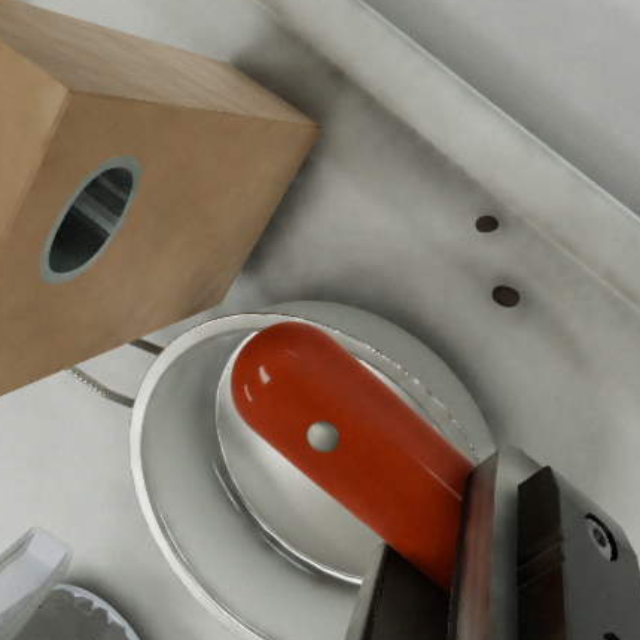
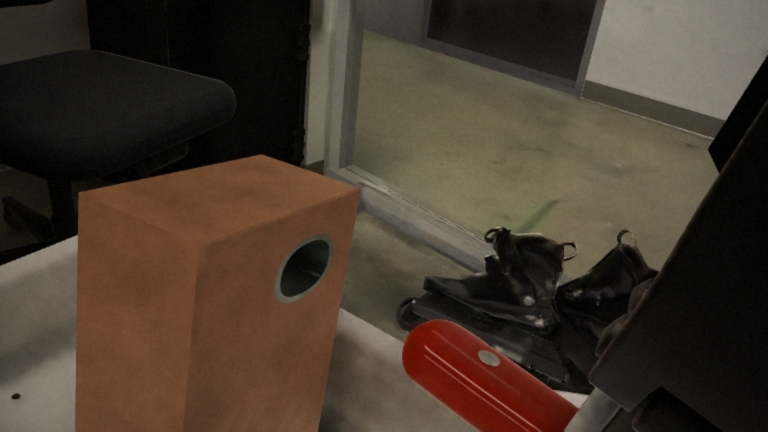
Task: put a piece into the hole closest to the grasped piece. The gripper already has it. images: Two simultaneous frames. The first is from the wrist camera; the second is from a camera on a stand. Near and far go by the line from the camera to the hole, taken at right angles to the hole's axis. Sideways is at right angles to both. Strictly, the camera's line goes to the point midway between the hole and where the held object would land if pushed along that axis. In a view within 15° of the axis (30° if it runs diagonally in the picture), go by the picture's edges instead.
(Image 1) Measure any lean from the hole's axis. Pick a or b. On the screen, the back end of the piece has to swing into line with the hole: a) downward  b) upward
b

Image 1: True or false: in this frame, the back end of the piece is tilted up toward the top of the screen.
False

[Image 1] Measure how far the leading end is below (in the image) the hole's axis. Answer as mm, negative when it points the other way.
0

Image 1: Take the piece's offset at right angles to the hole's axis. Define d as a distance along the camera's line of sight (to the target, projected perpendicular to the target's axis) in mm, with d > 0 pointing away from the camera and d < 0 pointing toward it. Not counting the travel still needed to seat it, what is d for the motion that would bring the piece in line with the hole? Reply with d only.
-4

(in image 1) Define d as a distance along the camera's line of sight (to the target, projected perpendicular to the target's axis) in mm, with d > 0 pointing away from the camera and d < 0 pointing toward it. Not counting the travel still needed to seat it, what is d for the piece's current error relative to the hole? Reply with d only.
4

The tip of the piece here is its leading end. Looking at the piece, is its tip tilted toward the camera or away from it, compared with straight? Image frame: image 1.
toward

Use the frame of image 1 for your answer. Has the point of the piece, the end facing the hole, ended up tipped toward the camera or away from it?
Toward the camera
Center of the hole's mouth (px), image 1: (91, 221)
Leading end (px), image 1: (246, 343)
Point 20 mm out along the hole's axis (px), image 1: (192, 298)
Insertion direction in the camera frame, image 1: [-0.81, -0.56, 0.20]
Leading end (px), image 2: (411, 334)
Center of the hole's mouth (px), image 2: (306, 267)
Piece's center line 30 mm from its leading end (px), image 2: (536, 424)
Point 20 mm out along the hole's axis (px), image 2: (381, 299)
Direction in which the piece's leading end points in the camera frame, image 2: [-0.75, -0.47, 0.46]
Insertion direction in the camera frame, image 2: [-0.87, -0.31, 0.39]
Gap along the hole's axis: 29 mm
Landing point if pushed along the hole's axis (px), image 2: (298, 284)
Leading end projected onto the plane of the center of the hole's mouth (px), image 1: (101, 231)
